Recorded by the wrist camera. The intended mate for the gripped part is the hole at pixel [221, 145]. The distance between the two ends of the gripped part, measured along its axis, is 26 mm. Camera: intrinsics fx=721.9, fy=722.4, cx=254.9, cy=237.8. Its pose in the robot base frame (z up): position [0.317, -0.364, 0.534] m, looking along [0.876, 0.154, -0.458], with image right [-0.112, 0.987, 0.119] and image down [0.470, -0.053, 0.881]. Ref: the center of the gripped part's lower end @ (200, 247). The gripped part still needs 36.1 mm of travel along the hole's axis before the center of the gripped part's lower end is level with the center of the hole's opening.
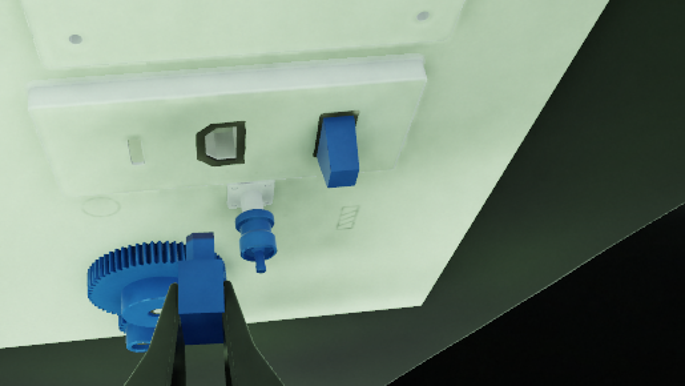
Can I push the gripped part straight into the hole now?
Not yet. Swing the gripped part's tail end 3 degrees right and 4 degrees away from the camera, pivoting on its leading end. Move the gripped part 10 mm right and 1 mm away from the camera. Then guide it straight in.
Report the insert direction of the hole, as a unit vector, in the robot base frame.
[0.00, 0.00, -1.00]
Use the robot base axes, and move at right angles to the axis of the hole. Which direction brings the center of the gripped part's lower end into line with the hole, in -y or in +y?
+y
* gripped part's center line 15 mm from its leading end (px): (201, 292)
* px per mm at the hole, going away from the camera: 1.8
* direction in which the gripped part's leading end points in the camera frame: [-0.06, -0.85, 0.52]
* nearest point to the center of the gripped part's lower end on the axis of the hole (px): (232, 245)
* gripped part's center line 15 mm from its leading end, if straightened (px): (204, 294)
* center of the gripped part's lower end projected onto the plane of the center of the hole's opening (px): (190, 146)
